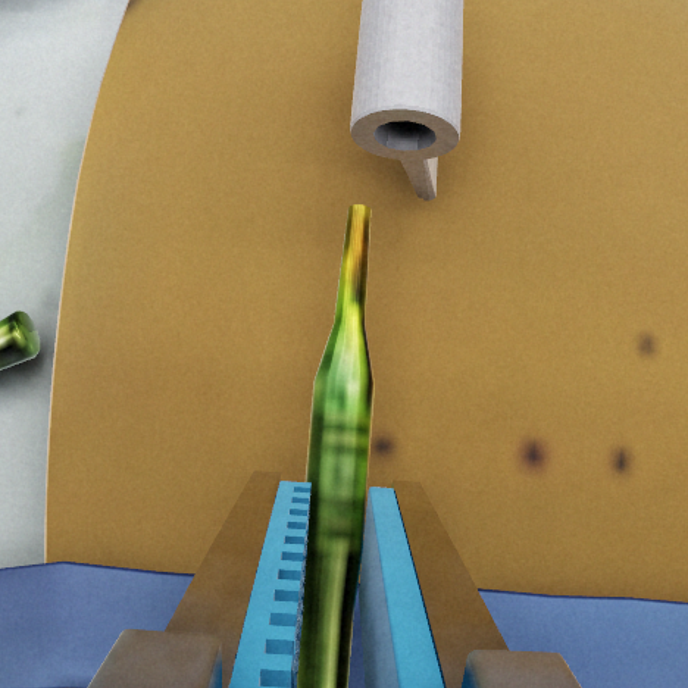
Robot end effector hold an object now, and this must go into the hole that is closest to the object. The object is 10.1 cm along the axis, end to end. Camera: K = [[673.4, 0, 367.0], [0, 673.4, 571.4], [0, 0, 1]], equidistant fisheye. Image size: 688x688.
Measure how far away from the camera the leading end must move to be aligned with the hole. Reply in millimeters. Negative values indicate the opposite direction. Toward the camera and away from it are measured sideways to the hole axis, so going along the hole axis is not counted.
1
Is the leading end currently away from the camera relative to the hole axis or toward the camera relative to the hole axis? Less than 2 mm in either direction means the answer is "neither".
neither
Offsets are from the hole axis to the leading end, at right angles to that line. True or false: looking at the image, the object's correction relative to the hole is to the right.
True
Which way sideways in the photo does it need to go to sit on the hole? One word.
right
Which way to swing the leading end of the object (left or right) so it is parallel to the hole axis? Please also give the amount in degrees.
1° left
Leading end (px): (359, 209)
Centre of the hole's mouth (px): (404, 136)
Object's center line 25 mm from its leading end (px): (344, 382)
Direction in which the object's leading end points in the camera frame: [0.08, -0.99, -0.11]
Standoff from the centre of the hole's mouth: 13 mm
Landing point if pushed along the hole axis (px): (366, 131)
